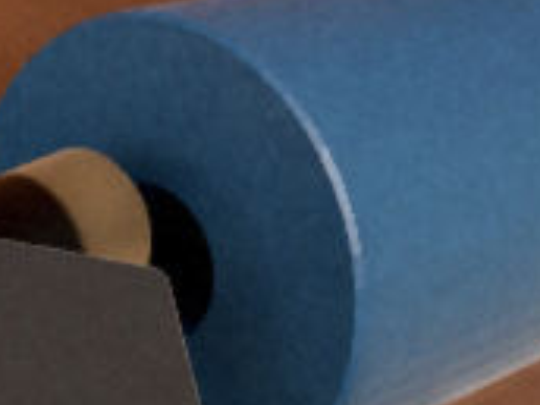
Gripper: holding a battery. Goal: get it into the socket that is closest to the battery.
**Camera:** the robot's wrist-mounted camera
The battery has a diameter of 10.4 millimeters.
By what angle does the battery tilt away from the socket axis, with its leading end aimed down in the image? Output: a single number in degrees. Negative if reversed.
-5
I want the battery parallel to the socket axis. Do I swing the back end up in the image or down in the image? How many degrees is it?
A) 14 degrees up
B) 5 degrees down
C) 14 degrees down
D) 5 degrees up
D
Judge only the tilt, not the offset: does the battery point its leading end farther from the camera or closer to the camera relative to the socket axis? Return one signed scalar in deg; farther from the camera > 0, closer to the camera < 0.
-2
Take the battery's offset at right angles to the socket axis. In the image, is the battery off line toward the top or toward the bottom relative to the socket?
Toward the top
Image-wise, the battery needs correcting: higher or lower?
Lower
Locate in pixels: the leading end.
(108, 215)
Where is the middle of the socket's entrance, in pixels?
(148, 263)
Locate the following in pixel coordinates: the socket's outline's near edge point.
(209, 245)
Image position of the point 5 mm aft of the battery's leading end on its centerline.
(59, 236)
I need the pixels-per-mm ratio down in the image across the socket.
14.6
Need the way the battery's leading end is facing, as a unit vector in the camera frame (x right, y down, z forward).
[0.67, -0.29, 0.68]
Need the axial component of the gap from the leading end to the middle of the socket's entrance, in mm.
3.0
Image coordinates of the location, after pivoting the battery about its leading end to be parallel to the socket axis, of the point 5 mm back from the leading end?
(58, 229)
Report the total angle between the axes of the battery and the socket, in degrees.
5
